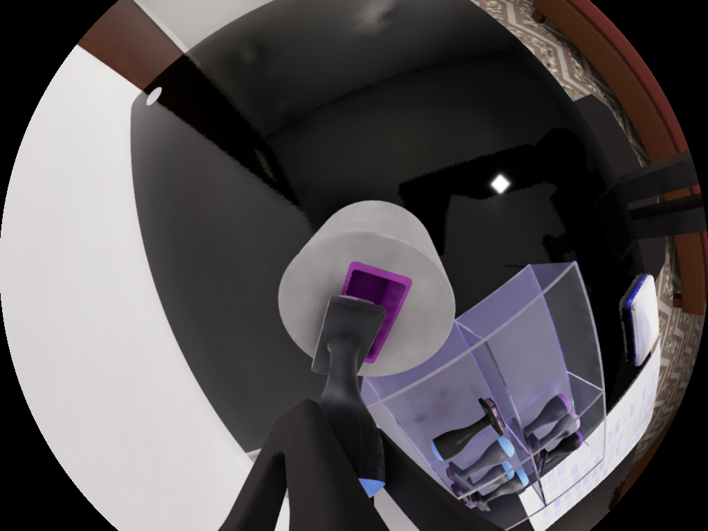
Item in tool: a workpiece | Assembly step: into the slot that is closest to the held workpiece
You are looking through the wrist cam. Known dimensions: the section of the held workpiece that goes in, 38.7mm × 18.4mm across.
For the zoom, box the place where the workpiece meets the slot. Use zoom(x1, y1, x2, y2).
zoom(200, 230, 460, 490)
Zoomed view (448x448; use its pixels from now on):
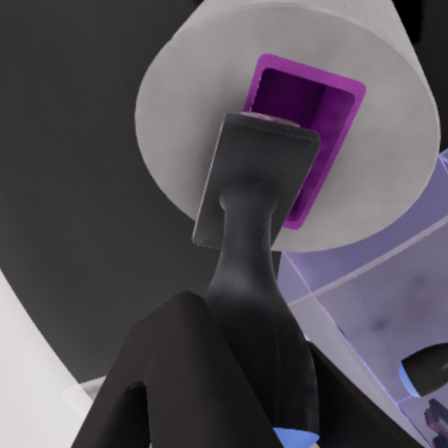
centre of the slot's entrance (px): x=282, y=155
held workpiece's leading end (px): x=250, y=172
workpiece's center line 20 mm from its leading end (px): x=246, y=246
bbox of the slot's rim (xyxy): [222, 65, 357, 223]
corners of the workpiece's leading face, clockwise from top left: x=240, y=107, x=301, y=120, x=258, y=223, x=209, y=213
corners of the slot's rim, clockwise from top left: x=263, y=65, x=357, y=94, x=297, y=223, x=222, y=201
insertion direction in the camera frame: [0.14, -0.43, 0.89]
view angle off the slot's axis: 39 degrees
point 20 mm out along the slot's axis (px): x=271, y=222
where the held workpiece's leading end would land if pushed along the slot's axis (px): x=252, y=165

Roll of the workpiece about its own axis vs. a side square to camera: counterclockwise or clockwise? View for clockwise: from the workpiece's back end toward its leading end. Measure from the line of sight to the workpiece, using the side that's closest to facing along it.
clockwise

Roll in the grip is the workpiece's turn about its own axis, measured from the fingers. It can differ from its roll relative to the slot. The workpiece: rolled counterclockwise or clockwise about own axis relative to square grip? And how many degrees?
30 degrees counterclockwise

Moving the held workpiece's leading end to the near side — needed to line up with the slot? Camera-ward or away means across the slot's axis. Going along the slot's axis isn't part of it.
yes

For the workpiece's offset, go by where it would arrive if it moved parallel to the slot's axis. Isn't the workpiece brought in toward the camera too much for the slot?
No

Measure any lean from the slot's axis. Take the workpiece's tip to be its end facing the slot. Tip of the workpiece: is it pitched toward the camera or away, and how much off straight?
Toward, 2°

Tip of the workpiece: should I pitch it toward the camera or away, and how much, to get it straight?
Away, 2°

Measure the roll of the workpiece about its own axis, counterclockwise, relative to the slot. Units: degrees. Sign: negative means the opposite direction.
0

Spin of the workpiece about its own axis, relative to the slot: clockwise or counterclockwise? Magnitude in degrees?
0 degrees

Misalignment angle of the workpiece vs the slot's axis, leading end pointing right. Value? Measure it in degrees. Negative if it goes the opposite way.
-8
